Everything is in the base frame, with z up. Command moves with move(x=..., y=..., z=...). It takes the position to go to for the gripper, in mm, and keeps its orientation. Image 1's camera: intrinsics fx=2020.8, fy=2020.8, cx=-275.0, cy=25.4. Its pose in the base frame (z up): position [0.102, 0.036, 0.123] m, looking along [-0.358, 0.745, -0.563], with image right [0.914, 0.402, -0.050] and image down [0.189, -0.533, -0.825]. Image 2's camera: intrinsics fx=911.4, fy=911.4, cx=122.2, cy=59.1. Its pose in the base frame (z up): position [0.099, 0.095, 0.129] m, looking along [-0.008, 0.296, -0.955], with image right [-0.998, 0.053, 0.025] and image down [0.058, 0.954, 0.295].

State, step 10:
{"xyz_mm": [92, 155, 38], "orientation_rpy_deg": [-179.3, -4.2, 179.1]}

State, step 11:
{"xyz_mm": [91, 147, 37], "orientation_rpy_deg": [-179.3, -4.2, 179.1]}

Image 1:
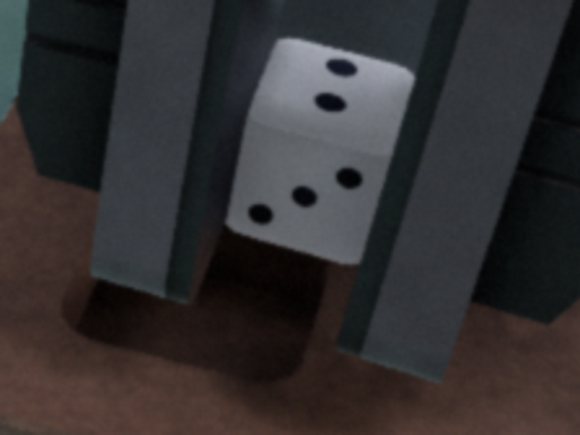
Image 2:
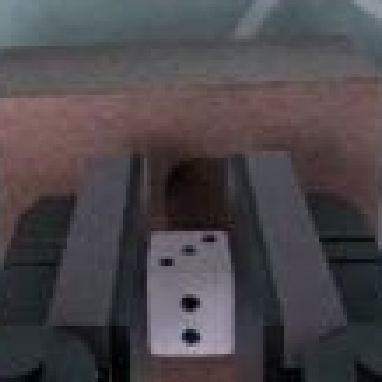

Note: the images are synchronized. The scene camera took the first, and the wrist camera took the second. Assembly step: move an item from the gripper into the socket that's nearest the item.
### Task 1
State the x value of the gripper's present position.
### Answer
91 mm

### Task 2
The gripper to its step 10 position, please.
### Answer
move(x=92, y=155, z=38)
